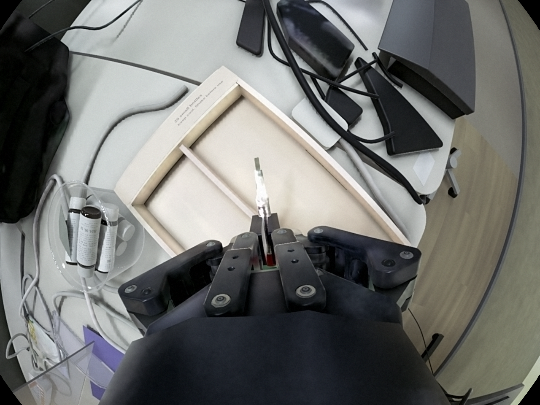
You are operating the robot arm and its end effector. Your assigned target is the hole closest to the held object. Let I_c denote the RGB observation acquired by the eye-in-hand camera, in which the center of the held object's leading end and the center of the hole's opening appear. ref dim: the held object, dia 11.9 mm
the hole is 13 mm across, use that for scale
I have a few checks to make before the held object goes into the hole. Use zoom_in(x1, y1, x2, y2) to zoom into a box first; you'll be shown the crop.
zoom_in(200, 180, 300, 280)
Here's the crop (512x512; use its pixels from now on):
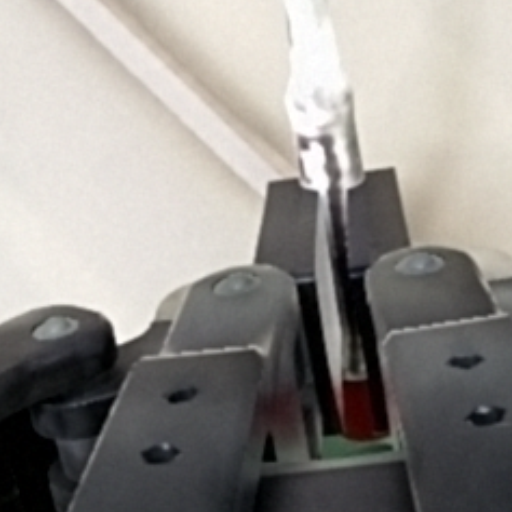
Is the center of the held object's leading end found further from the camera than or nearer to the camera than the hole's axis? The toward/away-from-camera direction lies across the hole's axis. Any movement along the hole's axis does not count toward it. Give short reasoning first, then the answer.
Leading end at (370, 428), hole at (376, 466)
Gap along the axis ≈ 9.3 mm
Pushed straight in, it lands at (378, 478)
Its miss has a component of 11.9 px nearer to the camera
Scale that way ≈ 3.57 px/mm
Offset = 11.9 / 3.57 = 3.3 mm
Final answer: Nearer
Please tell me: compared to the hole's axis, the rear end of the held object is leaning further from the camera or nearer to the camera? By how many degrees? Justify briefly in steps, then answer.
Leading end at (370, 428)
50 mm back along its center line: (322, 114)
If it were straight, that would be at (323, 114)
The difference has a component of 0.3 px further from the camera
At about 2.07 px/mm, that's 0.3 / 2.07 = 0.1 mm
Its rear end leans asin(0.1 / 50) = 0° that way
Final answer: 0°
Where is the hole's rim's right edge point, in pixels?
(417, 460)
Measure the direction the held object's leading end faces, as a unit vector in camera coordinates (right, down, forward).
[0.13, 0.95, 0.28]
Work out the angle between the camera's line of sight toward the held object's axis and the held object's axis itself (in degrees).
58
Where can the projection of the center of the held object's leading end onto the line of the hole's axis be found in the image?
(368, 417)
